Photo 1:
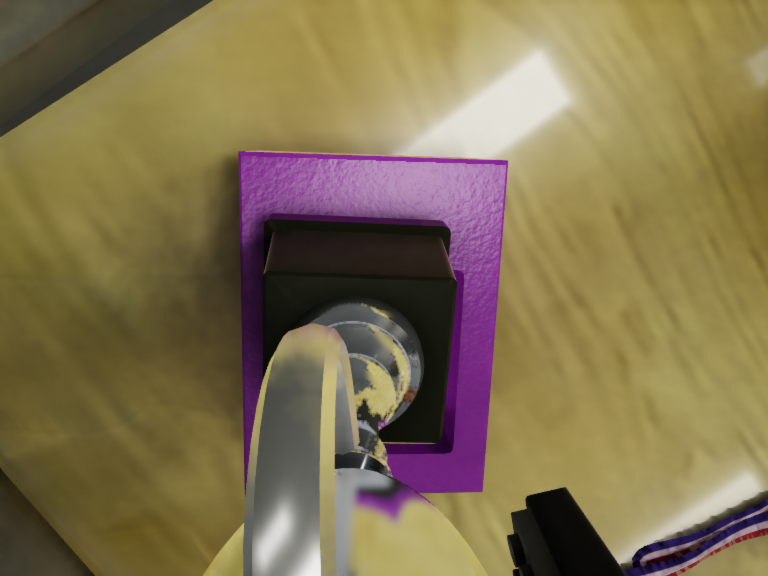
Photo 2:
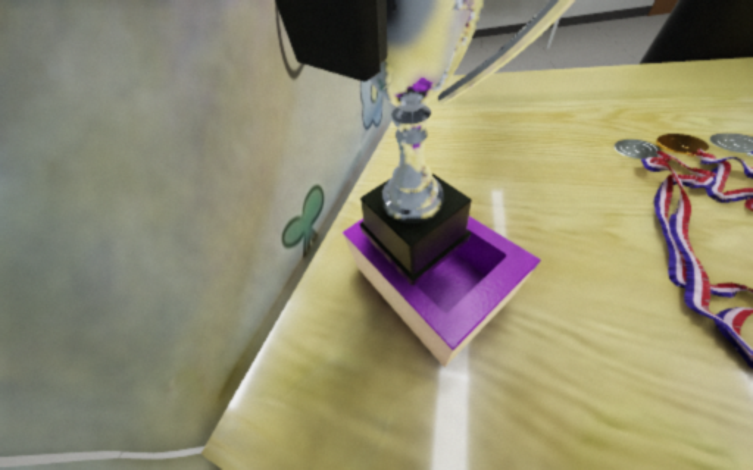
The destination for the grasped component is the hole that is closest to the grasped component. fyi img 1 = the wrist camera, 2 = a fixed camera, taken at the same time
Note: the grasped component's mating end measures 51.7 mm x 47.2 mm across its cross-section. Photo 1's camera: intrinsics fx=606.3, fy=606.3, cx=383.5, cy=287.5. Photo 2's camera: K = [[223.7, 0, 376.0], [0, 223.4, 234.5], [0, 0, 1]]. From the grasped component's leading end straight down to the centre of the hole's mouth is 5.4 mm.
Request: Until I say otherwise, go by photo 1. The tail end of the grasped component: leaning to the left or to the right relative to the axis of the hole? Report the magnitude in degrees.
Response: 2° left

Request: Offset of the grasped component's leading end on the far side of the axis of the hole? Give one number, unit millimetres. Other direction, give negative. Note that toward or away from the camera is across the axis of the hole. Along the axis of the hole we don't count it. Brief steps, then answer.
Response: Photo 1: leading end at (353, 309), hole at (369, 364)
Photo 2: leading end at (412, 234), hole at (439, 251)
Let g be the gap along the axis, d the offset away from photo 1's camera, and s the offset to the right in photo 1
s ≈ -1.7 mm
In photo 1 it looks -15.9 mm out along the axis: 0.35 g + 0.94 d + 0.01 s = -15.9
In photo 2 it looks 8.8 mm out along the axis: 0.55 g - 0.37 d + 0.74 s = 8.8
Solving: g = 5.5 mm, d = -19.0 mm
Answer: -19.0

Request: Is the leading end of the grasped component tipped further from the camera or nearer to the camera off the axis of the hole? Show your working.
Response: If it were straight, the grasped component would be seen about 15° from end-on
It's seen about 20° from end-on
Its tail end leans 20 - 15 = 5° further from the camera, so its leading end points nearer to the camera
Answer: nearer
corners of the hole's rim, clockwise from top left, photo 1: (277, 267), (464, 270), (452, 453), (278, 455)
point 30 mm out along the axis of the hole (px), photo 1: (377, 407)
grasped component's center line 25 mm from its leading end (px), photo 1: (356, 345)
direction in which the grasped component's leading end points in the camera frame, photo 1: [-0.07, -0.31, 0.95]
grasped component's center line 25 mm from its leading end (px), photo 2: (413, 210)
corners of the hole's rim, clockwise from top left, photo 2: (378, 248), (434, 207), (508, 255), (445, 314)
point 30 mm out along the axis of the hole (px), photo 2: (442, 220)
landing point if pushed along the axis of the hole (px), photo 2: (412, 239)
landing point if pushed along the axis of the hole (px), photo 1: (353, 304)
